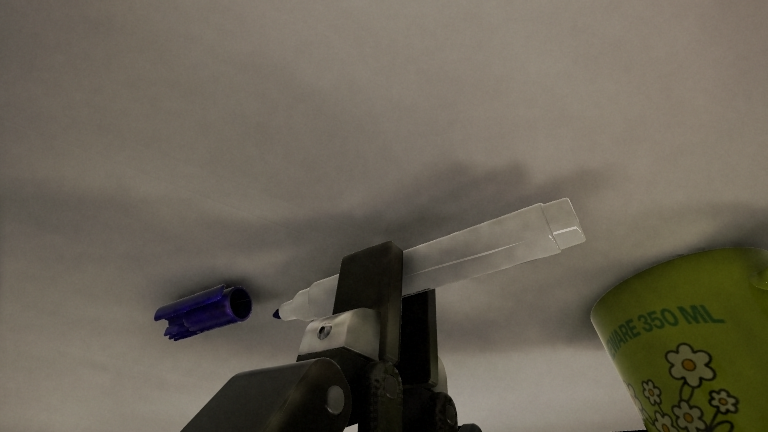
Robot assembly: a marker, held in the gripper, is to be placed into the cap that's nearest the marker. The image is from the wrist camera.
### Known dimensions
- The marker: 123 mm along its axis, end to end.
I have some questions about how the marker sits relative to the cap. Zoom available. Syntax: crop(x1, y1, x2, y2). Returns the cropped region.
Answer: crop(220, 250, 350, 380)
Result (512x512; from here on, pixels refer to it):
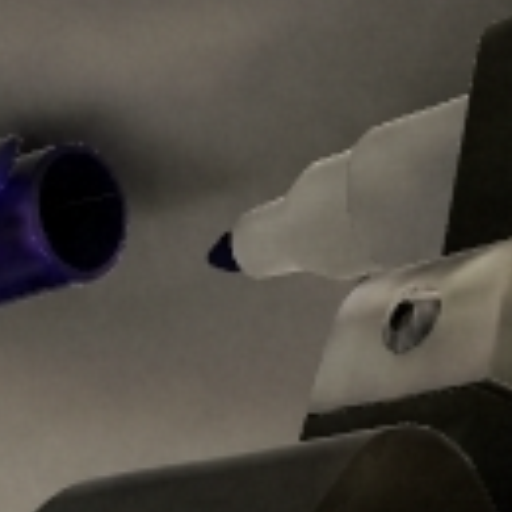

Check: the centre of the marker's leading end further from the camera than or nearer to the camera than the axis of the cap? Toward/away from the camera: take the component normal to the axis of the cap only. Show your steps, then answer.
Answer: Leading end at (211, 258), cap at (82, 210)
Gap along the axis ≈ 12.5 mm
Pushed straight in, it lands at (118, 284)
Its miss has a component of 20.5 px further from the camera
Scale that way ≈ 6.22 px/mm
Offset = 20.5 / 6.22 = 3.3 mm
Final answer: further

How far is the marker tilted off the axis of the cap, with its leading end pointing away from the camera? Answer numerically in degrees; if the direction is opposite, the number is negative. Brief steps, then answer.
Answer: If it were straight, the marker would be seen about 55° from end-on
It's seen about 41° from end-on
Its rear end leans 55 - 41 = 14° nearer to the camera, so its leading end points further from the camera
Final answer: +14

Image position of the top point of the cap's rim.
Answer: (69, 151)

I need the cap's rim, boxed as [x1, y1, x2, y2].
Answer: [38, 151, 122, 270]

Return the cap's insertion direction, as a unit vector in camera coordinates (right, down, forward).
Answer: [-0.92, 0.30, 0.25]

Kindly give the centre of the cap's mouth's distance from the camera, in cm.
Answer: 16.8 cm

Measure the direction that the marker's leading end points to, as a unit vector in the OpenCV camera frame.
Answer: [-0.81, 0.35, 0.47]

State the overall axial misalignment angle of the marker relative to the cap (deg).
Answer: 14
